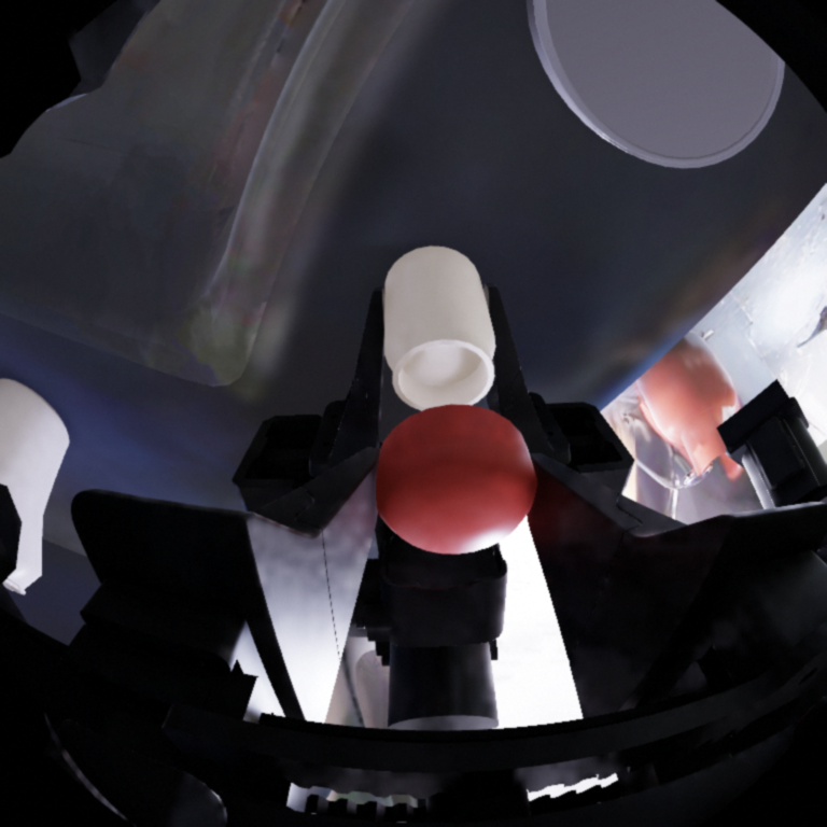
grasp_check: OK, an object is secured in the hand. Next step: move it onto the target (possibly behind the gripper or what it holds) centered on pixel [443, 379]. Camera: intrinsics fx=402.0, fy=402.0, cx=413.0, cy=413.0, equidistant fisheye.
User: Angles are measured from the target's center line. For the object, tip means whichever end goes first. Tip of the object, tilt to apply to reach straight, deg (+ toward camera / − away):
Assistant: 15°

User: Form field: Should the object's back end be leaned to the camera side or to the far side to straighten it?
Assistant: The back end should be leaned 15° to the far side.

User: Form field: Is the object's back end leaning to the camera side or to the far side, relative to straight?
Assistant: The back end leans 15° to the camera side.
